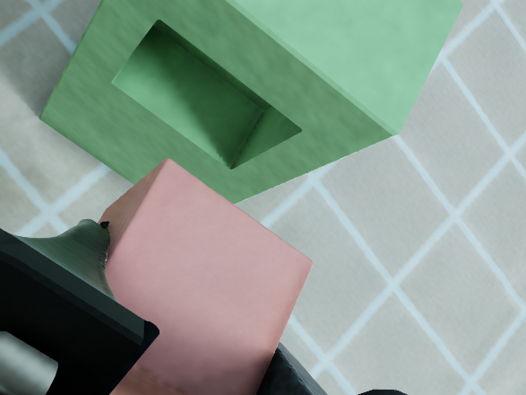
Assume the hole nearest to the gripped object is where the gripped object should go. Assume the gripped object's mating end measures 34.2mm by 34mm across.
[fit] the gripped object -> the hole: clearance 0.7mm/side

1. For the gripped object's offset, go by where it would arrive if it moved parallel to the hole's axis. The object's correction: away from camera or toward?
Away from the camera.
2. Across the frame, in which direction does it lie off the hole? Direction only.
right
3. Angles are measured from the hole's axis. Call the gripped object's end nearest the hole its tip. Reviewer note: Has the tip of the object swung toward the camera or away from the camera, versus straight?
The tip has swung 6° away from the camera.
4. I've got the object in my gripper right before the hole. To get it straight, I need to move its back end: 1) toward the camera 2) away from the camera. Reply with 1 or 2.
2
